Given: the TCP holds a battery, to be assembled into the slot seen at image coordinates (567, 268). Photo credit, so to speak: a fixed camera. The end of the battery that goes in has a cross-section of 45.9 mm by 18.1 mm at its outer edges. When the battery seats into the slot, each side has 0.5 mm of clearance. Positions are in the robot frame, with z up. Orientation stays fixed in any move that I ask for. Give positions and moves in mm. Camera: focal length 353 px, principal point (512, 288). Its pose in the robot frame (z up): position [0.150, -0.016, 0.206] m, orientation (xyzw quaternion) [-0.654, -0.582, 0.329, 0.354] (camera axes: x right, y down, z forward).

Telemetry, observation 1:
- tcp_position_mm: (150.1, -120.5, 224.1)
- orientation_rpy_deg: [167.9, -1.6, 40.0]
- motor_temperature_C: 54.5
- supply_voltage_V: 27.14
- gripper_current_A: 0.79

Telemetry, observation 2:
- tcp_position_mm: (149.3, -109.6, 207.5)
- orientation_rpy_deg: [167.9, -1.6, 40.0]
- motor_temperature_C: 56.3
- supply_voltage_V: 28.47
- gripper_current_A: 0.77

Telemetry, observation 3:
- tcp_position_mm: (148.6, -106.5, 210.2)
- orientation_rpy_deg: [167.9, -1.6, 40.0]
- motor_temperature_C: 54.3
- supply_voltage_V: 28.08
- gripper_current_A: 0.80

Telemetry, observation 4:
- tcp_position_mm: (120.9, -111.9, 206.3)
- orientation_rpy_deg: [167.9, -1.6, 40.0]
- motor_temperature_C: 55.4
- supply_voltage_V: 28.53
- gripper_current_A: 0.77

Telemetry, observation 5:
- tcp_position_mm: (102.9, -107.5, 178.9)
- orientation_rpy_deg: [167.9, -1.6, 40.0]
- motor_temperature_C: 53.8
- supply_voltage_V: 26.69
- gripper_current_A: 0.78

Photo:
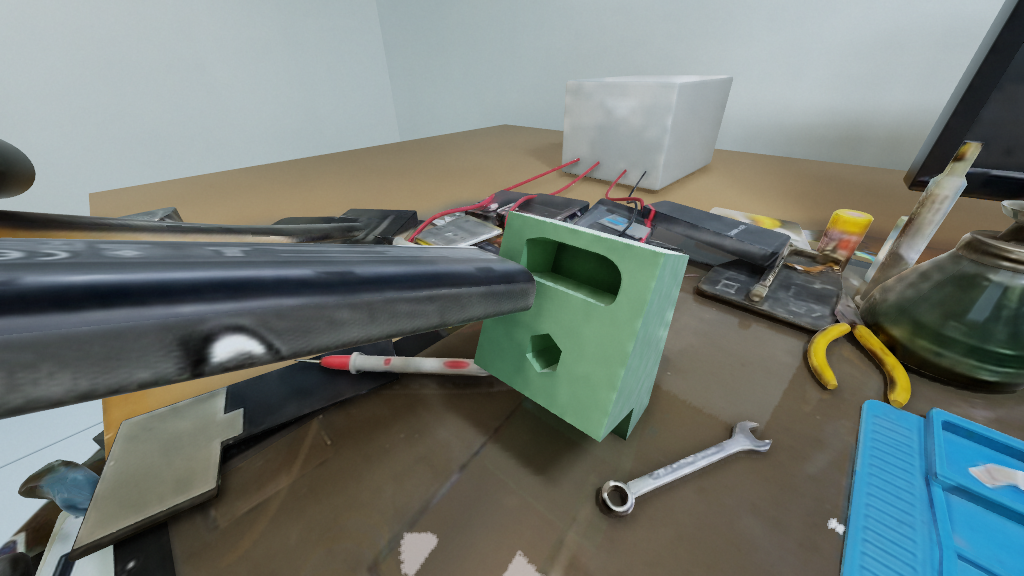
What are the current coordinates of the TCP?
(102.9, -107.5, 178.9)
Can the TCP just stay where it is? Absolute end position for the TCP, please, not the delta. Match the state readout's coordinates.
(102.9, -107.5, 178.9)
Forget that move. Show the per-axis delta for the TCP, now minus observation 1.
(-47.2, 13.0, -45.2)
